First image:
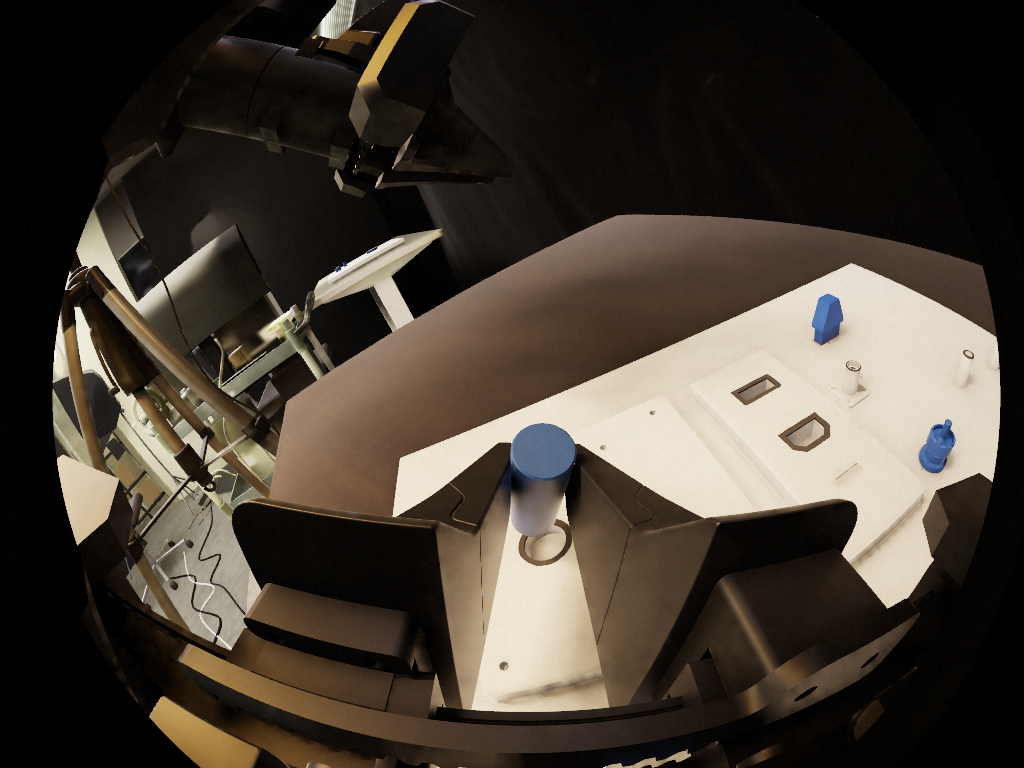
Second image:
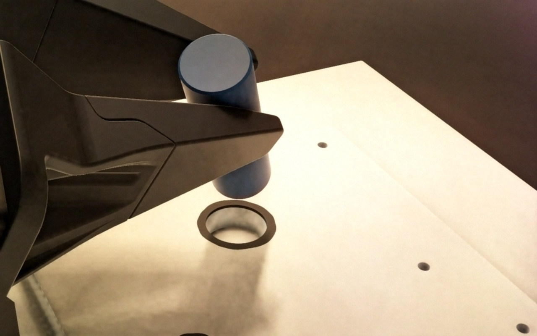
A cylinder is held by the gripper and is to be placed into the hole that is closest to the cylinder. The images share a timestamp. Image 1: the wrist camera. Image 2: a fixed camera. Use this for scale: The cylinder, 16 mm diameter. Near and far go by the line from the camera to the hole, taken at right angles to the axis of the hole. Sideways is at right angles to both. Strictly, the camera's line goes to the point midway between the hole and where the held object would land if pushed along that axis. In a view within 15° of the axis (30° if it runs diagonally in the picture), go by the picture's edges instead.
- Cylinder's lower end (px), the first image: (533, 516)
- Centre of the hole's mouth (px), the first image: (544, 541)
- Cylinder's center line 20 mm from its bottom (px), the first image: (536, 495)
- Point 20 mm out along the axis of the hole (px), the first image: (527, 513)
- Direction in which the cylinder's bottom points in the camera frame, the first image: [-0.01, 0.63, 0.78]
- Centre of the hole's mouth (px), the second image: (236, 223)
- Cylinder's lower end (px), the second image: (241, 172)
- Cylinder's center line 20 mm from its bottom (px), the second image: (231, 133)
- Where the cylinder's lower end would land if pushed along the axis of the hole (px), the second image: (237, 227)
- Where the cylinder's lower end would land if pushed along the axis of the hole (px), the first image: (548, 541)
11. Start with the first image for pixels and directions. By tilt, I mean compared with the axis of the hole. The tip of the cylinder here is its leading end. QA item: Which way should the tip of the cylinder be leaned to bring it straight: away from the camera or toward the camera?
The tip should be leaned 25° toward the camera.
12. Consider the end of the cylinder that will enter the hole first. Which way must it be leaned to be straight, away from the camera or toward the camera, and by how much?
Toward the camera, 25°
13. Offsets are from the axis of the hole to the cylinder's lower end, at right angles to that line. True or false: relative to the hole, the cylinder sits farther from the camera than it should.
False
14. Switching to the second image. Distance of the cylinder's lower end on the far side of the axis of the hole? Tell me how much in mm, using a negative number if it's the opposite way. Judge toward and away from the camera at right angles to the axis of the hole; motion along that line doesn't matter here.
-1.5
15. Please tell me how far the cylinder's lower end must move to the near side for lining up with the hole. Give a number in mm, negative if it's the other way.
-1.5
